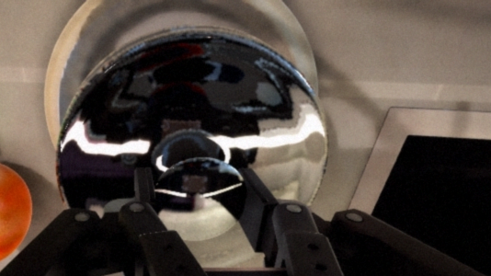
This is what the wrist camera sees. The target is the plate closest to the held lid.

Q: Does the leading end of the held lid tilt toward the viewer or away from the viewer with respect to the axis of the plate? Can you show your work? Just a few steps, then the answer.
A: If it were straight, the held lid would be seen about 28° from end-on
It's seen about 26° from end-on
Its back end leans 28 - 26 = 2° toward the viewer, so its leading end points away from the viewer
Final answer: away

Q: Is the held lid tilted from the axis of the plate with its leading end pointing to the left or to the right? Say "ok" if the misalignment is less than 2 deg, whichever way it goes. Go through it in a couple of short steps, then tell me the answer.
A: Leading end at [186, 162]
30 mm back along its center line: [195, 191]
If it were straight, that would be at [187, 193]
The difference has a component of 7.4 px to the right
At about 2.26 px/mm, that's 7.4 / 2.26 = 3.3 mm
Its back end leans asin(3.3 / 30) = 6° that way, so its leading end points to the left
Final answer: left

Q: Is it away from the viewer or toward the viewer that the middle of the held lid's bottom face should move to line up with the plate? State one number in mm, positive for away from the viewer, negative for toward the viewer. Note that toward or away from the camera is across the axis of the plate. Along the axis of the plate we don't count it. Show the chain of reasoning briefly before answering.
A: Leading end at [186, 162], plate at [177, 122]
Gap along the axis ≈ 28.4 mm
Pushed straight on, it lands at [186, 139]
Its miss has a component of 17.7 px away from the viewer
Scale that way ≈ 1.63 px/mm
Offset = 17.7 / 1.63 = 10.9 mm
Final answer: -10.9

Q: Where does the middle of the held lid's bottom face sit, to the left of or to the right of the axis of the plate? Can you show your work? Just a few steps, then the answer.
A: Leading end at [186, 162], plate at [177, 122]
Gap along the axis ≈ 28.4 mm
Pushed straight on, it lands at [186, 139]
Its miss has a component of 8.4 px to the right
Scale that way ≈ 1.76 px/mm
Offset = 8.4 / 1.76 = 4.8 mm
Final answer: right
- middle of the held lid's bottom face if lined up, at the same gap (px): [177, 143]
